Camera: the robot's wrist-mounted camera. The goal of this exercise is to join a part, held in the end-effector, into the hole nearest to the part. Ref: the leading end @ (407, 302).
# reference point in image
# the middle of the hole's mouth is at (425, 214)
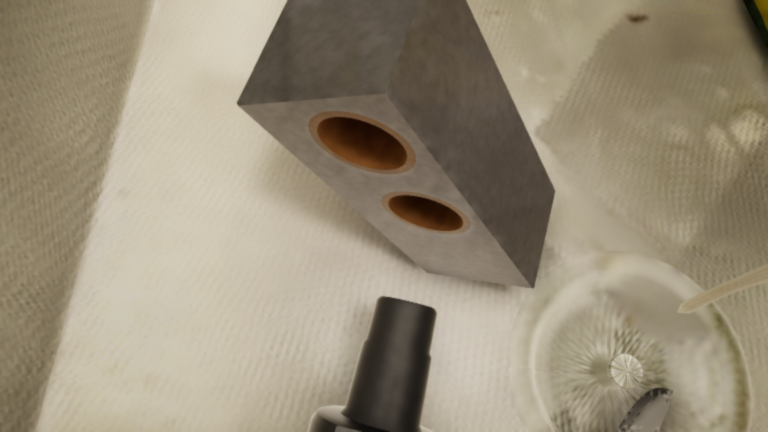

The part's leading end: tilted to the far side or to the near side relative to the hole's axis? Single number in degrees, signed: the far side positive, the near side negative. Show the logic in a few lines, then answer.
If it were straight, the part would be seen about 78° from end-on
It's seen about 86° from end-on
Its tail end leans 86 - 78 = 8° to the far side, so its leading end points to the near side
=> -8
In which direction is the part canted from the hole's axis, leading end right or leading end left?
Left
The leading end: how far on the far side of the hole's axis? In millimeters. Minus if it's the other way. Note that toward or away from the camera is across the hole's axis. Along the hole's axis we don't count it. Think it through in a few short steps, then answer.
Leading end at (407, 302), hole at (425, 214)
Gap along the axis ≈ 24.1 mm
Pushed straight in, it lands at (430, 226)
Its miss has a component of 9.9 px to the far side
Scale that way ≈ 1.23 px/mm
Offset = 9.9 / 1.23 = 8.0 mm
=> 8.0
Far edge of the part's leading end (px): (406, 304)
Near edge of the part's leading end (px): (408, 300)
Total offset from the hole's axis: 8.4 mm
